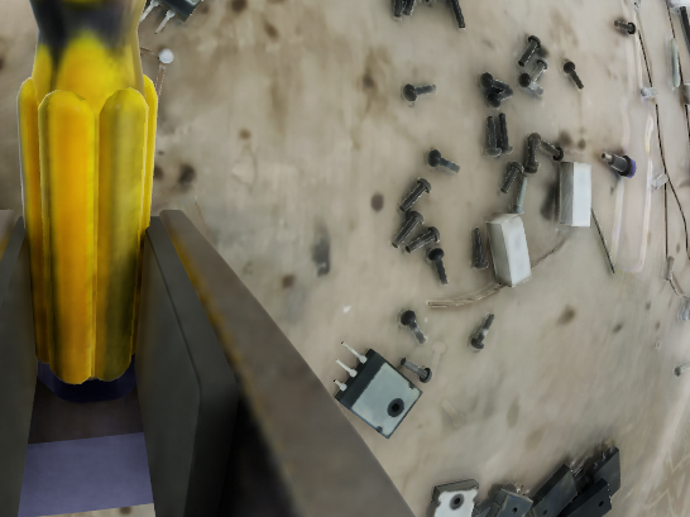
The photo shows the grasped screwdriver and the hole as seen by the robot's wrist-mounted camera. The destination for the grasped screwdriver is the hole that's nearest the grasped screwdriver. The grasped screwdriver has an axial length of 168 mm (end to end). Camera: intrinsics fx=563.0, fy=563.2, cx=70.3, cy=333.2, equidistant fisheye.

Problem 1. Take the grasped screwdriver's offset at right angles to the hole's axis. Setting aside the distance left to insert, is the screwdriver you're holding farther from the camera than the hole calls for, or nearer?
Nearer

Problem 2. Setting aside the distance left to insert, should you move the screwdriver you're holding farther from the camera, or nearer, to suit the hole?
Farther

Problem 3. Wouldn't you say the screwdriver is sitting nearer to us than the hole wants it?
Yes

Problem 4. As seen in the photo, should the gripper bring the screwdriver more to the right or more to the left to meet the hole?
It should bring it more to the right.

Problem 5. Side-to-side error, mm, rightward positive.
-0.7 mm

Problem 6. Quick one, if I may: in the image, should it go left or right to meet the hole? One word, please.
right

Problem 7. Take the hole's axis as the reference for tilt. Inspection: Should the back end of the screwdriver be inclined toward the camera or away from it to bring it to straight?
The back end should be inclined 5° away from the camera.

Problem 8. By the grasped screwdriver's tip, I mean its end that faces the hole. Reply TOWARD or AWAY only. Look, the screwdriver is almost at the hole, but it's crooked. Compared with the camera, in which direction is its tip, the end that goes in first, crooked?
AWAY

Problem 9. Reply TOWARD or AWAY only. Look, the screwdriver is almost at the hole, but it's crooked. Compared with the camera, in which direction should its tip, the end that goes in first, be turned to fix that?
TOWARD
